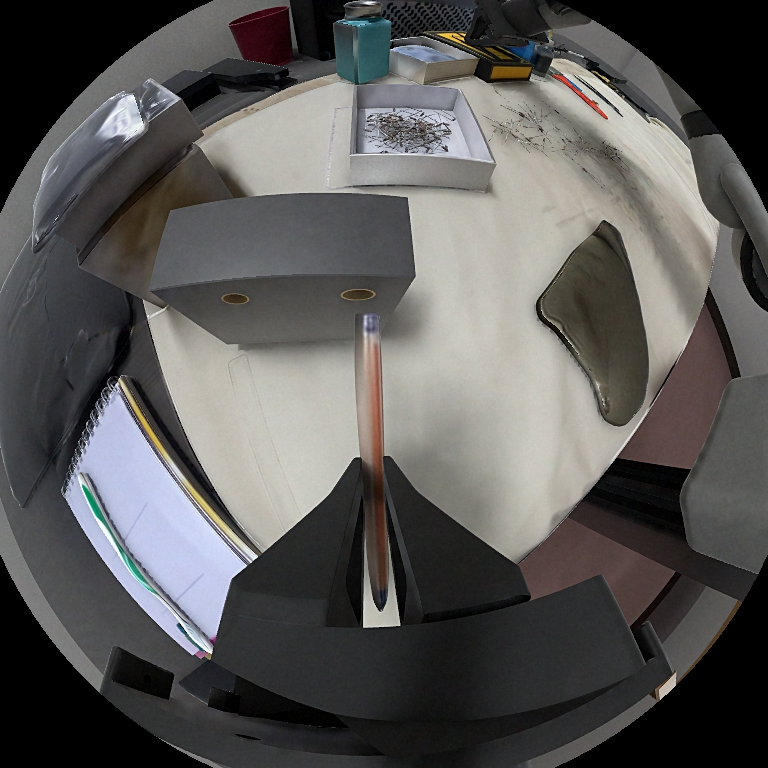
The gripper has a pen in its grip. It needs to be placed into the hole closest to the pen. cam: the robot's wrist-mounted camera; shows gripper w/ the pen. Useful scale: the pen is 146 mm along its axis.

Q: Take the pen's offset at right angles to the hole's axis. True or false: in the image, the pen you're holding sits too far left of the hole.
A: False
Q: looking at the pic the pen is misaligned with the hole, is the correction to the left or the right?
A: to the left
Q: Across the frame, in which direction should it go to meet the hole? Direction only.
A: left
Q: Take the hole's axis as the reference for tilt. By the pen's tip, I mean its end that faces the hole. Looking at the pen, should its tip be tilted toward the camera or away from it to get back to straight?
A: away
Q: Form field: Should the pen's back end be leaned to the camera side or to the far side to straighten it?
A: The back end should be leaned 10° to the camera side.
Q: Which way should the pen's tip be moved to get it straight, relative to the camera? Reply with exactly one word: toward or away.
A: away
